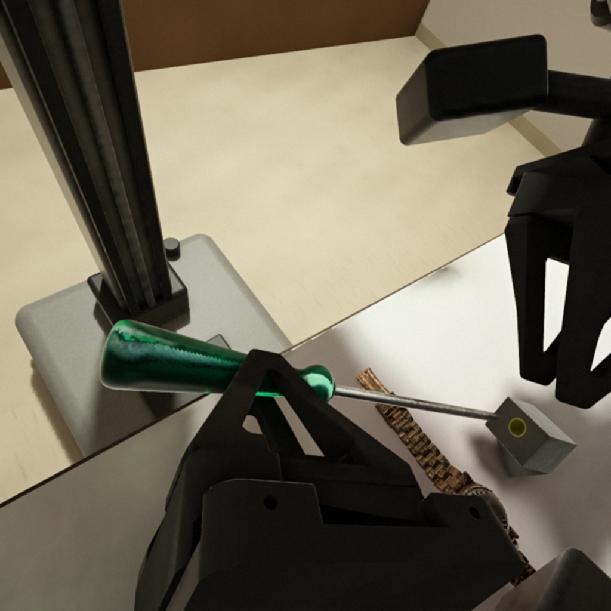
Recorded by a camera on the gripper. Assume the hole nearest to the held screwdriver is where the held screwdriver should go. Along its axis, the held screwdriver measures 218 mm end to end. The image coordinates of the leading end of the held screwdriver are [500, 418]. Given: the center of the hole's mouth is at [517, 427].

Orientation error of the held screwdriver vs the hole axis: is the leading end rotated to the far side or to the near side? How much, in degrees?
0.8° to the near side

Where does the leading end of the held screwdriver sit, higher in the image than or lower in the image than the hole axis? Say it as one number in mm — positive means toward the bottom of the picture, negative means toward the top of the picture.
-2.3

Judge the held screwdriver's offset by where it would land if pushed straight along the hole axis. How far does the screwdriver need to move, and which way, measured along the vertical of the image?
2.3 mm toward the bottom

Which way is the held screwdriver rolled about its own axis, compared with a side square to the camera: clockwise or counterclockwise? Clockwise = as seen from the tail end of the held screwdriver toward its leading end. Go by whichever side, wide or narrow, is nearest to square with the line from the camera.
clockwise

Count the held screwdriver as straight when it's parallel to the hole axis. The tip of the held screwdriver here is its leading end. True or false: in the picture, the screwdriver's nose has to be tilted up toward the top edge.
False

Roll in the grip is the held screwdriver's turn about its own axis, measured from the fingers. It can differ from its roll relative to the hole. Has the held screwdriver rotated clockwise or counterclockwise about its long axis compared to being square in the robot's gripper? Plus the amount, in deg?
Can't tell exactly from this view: probably between 6.0° clockwise and 22.0° counterclockwise. A closer look or another angle would help.
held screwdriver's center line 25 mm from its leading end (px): [471, 413]
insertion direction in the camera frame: [0.86, 0.33, 0.39]
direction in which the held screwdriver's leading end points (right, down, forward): [0.89, 0.23, 0.39]
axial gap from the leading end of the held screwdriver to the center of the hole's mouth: 15.8 mm
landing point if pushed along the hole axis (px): [517, 423]
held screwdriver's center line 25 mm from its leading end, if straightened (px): [472, 409]
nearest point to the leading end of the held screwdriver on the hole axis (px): [500, 422]
